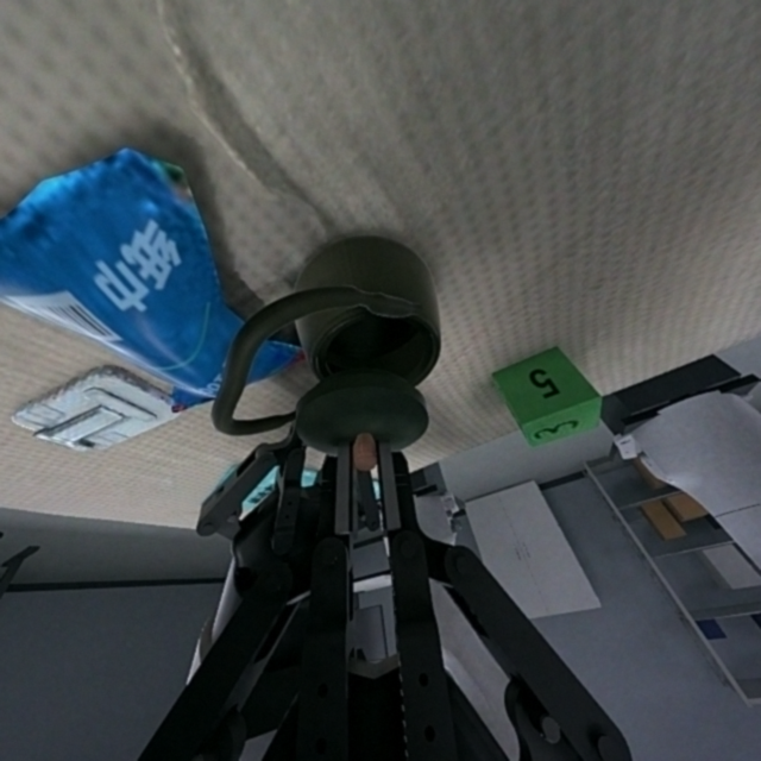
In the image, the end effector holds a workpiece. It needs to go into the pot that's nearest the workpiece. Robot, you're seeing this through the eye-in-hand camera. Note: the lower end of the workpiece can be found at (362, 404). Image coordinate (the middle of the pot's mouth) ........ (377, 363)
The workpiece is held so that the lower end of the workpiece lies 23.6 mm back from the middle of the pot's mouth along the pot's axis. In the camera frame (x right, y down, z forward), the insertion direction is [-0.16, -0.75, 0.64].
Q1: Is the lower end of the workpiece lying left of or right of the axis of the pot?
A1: Left
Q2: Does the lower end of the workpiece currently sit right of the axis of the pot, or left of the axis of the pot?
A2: Left
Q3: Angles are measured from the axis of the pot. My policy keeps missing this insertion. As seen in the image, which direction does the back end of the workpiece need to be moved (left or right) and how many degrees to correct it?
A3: Right, 5 degrees
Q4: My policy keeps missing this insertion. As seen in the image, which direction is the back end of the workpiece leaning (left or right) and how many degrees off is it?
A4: Left, 5 degrees
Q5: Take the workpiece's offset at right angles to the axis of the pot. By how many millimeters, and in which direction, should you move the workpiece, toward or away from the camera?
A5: 4.3 mm toward the camera
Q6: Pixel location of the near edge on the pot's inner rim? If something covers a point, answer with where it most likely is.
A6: (371, 314)
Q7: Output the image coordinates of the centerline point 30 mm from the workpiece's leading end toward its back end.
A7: (364, 457)
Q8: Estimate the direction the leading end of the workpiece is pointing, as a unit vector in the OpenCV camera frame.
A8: [-0.08, -0.75, 0.66]
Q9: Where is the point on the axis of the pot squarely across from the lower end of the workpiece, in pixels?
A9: (384, 395)
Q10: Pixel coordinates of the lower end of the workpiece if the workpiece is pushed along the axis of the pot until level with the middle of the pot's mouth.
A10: (358, 372)
